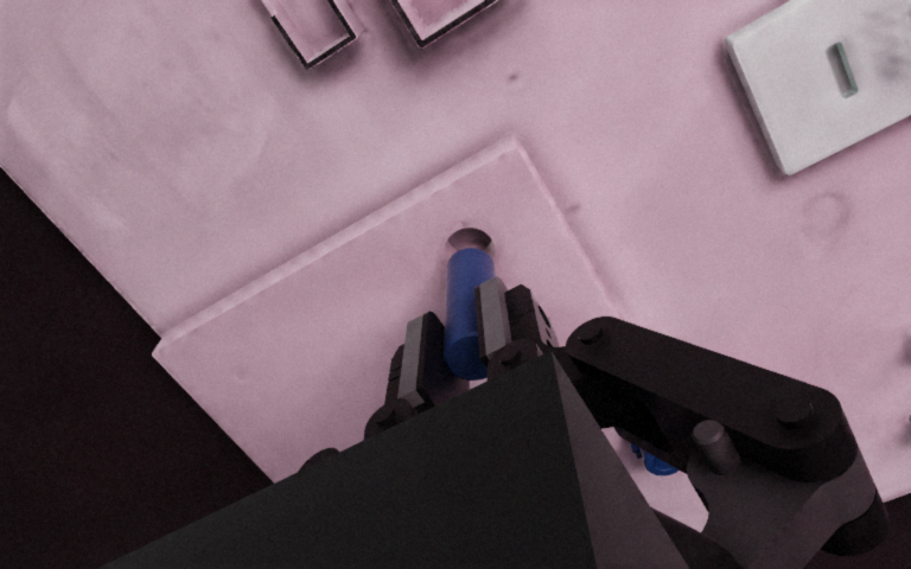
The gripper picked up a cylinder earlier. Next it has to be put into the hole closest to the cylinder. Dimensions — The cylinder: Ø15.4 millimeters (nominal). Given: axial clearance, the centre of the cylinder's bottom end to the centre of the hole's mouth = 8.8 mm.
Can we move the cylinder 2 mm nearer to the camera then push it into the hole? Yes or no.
Yes. It's already straight, so go ahead.
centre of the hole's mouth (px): (469, 251)
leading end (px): (470, 268)
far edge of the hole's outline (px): (469, 273)
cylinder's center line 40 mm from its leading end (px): (472, 339)
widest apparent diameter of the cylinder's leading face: 49 px
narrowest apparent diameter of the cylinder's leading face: 43 px
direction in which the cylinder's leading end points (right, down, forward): [0.00, -0.49, 0.87]
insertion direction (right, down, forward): [0.02, -0.48, 0.88]
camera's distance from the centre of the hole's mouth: 23.9 cm
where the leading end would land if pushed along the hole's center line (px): (470, 256)
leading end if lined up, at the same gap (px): (469, 263)
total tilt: 1°
